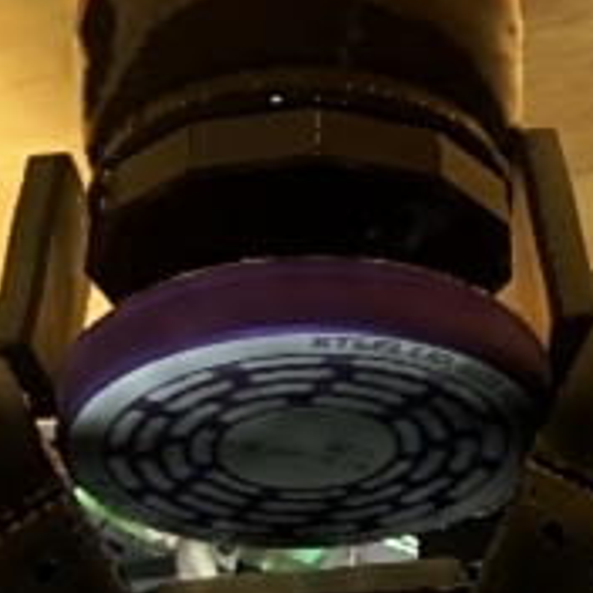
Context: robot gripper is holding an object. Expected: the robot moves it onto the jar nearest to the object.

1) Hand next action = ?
Tilt the object's back end 8° away from the camera, pivoting on its leading end. Move the object 6 mm toward the camera. Then push it straight on.
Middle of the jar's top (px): (301, 277)
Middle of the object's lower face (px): (305, 399)
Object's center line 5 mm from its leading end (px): (306, 432)
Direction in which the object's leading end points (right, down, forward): [-0.04, -0.77, 0.64]
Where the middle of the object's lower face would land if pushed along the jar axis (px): (303, 296)
